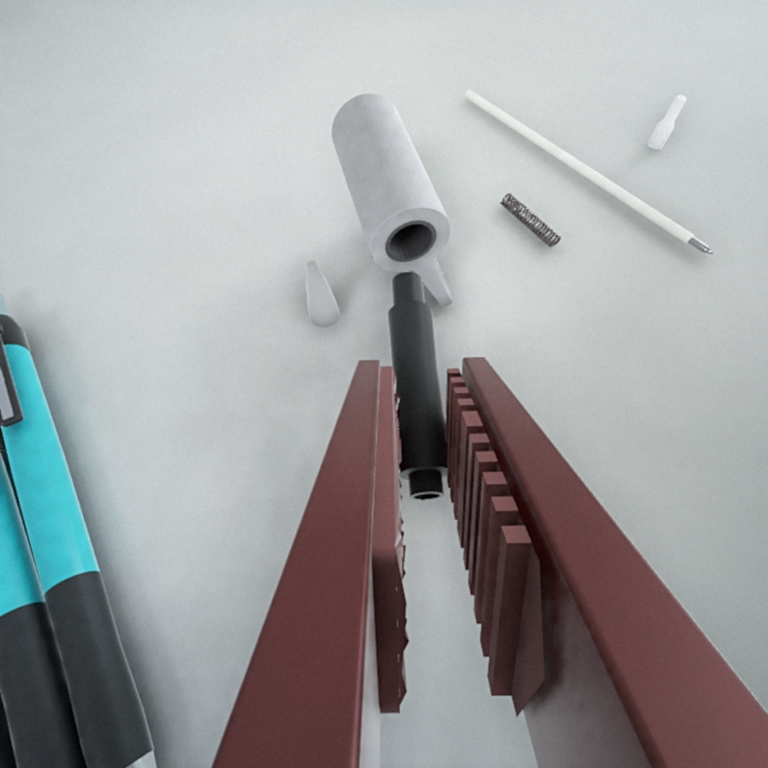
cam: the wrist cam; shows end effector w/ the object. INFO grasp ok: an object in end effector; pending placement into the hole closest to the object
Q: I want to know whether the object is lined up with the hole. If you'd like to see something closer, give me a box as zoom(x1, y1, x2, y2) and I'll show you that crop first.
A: zoom(260, 180, 510, 430)
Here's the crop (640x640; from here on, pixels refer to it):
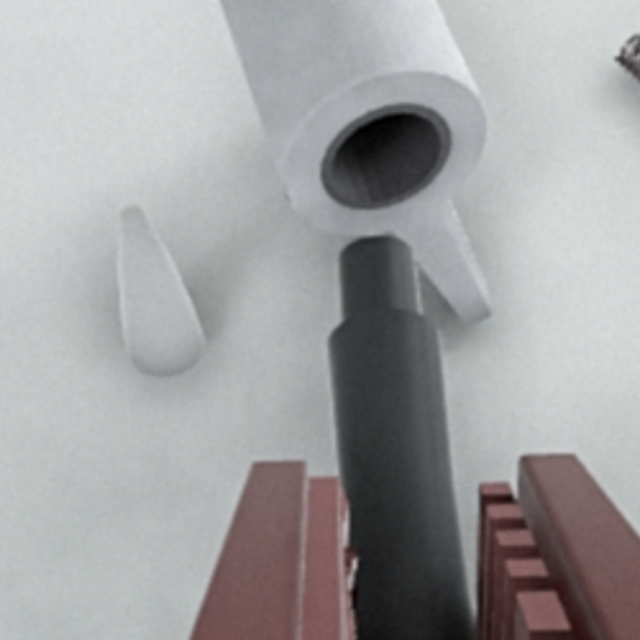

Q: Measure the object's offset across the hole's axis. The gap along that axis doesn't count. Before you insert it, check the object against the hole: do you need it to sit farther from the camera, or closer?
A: Closer

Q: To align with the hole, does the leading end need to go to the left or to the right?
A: right

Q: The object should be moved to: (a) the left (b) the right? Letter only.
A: b
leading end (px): (375, 261)
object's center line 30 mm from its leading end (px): (404, 570)
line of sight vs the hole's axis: 47°
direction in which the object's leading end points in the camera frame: [-0.05, -0.89, 0.46]
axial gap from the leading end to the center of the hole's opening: 8 mm
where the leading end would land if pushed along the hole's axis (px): (349, 193)
